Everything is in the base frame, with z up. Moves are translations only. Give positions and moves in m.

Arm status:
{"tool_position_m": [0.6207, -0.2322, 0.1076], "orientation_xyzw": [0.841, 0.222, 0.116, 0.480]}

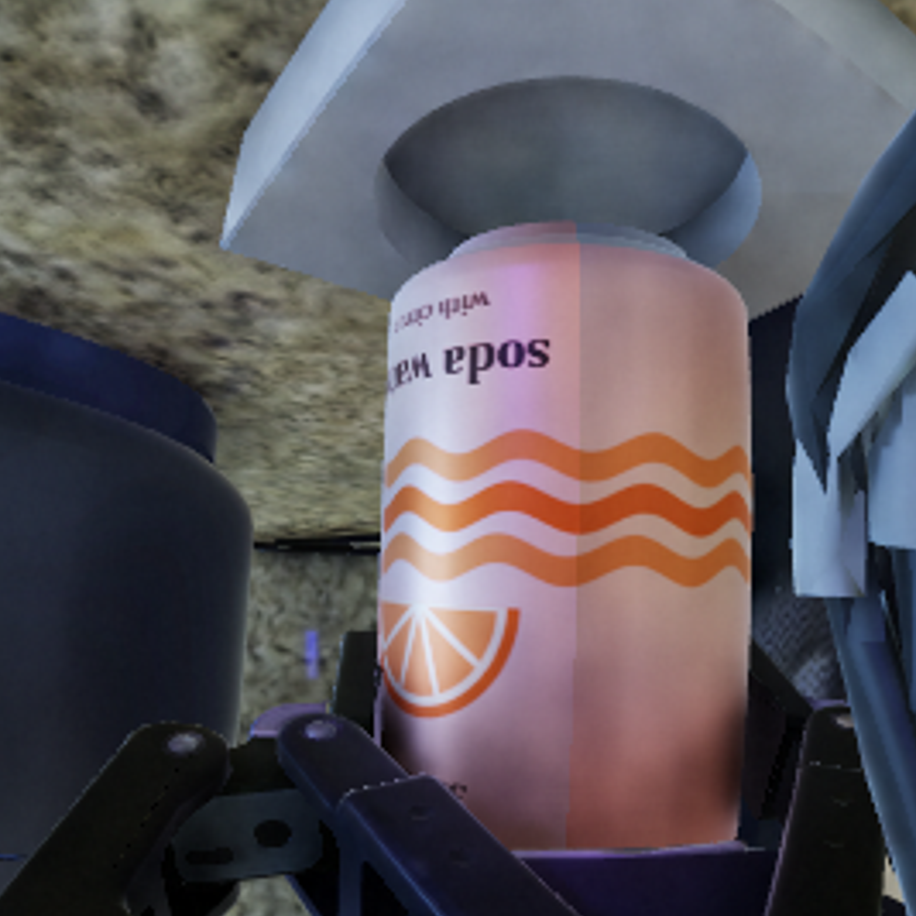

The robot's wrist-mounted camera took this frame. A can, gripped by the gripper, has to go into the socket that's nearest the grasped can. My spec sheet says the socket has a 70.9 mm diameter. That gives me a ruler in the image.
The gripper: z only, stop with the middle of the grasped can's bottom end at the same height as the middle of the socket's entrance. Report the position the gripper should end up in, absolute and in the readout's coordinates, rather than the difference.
[0.6207, -0.2322, 0.1022]
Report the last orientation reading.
[0.841, 0.222, 0.116, 0.480]
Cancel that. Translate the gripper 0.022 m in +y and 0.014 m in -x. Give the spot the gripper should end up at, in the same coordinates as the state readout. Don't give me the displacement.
[0.6067, -0.2102, 0.1076]
